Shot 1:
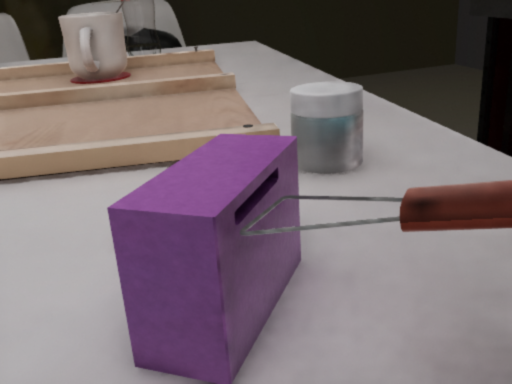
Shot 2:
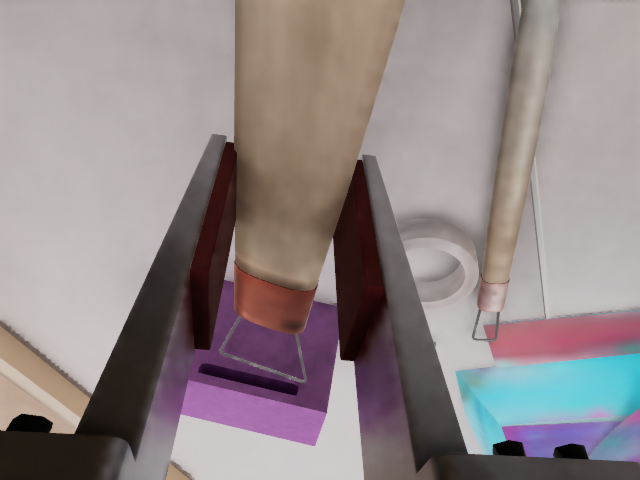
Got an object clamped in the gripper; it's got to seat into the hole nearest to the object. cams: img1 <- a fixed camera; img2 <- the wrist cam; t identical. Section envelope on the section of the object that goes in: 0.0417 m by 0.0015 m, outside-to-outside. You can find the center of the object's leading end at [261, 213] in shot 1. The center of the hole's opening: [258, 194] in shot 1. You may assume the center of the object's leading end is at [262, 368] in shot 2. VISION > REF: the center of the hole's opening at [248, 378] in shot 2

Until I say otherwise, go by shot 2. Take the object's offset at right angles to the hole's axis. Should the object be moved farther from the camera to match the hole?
No

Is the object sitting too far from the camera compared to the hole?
Yes

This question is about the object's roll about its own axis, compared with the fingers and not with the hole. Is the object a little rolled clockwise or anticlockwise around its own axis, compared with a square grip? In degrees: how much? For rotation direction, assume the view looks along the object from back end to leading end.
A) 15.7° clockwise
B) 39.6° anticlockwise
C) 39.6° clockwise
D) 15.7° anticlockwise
A

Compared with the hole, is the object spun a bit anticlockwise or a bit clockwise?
clockwise

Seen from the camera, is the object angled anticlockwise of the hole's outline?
No

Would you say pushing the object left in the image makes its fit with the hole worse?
No

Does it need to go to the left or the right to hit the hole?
left

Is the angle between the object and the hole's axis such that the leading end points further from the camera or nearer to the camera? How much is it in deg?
further, 9.3°

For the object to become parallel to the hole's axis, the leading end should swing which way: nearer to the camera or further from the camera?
nearer

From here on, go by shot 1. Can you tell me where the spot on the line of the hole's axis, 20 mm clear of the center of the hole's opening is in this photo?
[314, 198]

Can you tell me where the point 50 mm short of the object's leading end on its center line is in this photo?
[411, 205]

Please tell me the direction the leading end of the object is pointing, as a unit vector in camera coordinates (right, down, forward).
[-0.90, 0.07, 0.42]

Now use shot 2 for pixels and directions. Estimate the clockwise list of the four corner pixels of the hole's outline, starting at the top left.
[201, 362], [299, 385], [297, 396], [197, 372]

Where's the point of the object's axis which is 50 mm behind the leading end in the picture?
[270, 316]

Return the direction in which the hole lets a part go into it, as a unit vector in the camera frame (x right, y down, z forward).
[-0.15, 0.73, 0.67]

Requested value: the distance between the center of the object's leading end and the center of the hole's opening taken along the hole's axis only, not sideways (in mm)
2.4 mm

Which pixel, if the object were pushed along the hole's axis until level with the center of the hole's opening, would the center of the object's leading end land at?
[262, 370]

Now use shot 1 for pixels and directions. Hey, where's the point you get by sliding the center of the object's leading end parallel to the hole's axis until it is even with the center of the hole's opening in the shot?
[255, 213]

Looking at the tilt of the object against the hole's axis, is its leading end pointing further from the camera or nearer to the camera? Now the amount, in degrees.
further, 5.6°

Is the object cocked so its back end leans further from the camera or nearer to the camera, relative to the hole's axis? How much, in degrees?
nearer, 5.6°
